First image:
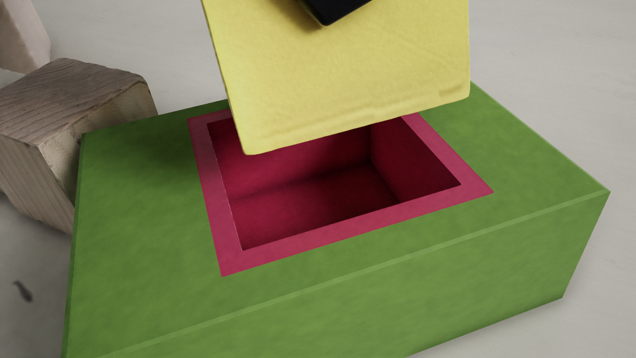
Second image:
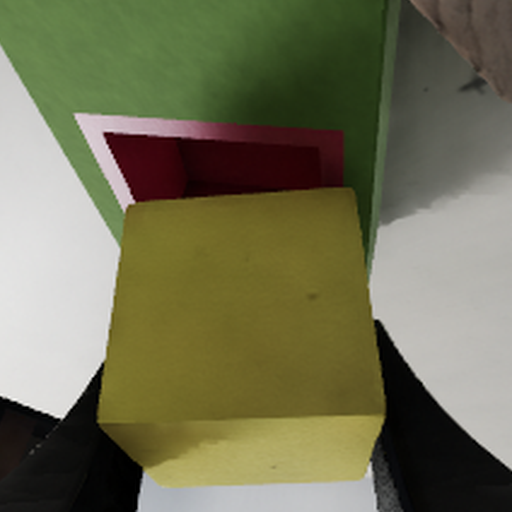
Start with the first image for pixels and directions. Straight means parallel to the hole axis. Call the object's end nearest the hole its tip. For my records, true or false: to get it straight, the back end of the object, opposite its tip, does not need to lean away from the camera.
True

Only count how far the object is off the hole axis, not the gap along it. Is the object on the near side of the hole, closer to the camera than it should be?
No

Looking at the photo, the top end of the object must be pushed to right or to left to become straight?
right

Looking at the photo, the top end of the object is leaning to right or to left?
left

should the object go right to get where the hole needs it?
no

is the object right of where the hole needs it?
yes

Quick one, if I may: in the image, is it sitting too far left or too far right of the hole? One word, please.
right
